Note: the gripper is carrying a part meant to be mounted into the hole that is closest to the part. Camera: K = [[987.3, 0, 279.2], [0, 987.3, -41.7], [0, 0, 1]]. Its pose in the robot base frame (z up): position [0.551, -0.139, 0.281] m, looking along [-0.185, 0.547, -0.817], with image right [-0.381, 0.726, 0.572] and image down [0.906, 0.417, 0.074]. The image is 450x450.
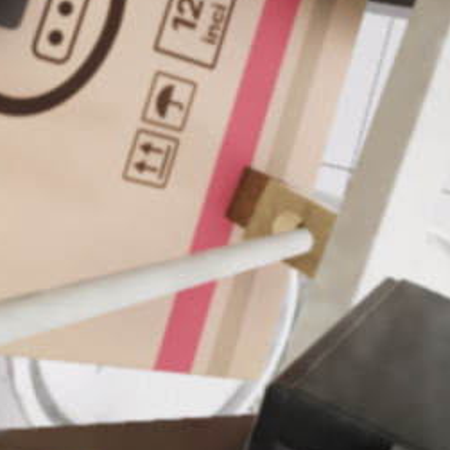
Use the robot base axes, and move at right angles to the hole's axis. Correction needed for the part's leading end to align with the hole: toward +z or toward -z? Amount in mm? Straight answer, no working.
8 mm -z
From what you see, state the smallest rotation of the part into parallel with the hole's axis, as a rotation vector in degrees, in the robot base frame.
[7, -4, -10]
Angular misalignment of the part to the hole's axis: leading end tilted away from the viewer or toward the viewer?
Away
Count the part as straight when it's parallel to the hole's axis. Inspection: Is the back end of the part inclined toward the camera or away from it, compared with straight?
The back end is inclined 6° toward the camera.
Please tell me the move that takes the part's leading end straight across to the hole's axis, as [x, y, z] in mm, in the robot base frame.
[-0.8, -3.3, -7.8]
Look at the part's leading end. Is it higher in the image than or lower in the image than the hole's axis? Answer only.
Lower
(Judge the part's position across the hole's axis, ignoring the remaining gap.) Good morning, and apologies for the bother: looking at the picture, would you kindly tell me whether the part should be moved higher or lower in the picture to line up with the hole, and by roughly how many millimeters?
Higher, by 2 mm
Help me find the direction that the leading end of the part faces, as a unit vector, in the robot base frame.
[-0.19, 0.85, -0.49]
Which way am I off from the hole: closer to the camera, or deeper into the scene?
Closer to the camera.
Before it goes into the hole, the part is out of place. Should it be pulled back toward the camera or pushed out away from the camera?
Pushed out
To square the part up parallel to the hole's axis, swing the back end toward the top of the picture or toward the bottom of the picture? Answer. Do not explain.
Up
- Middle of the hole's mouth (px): (287,229)
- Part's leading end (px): (301,240)
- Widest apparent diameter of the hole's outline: 37 px
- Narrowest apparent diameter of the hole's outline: 31 px
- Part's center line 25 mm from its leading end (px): (265,250)
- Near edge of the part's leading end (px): (312,243)
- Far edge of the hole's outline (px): (272,225)
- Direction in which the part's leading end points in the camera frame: [0.41, 0.15, 0.90]
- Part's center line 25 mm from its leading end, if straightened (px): (262,229)
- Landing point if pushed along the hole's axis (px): (309,242)
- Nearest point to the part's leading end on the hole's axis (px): (279,227)
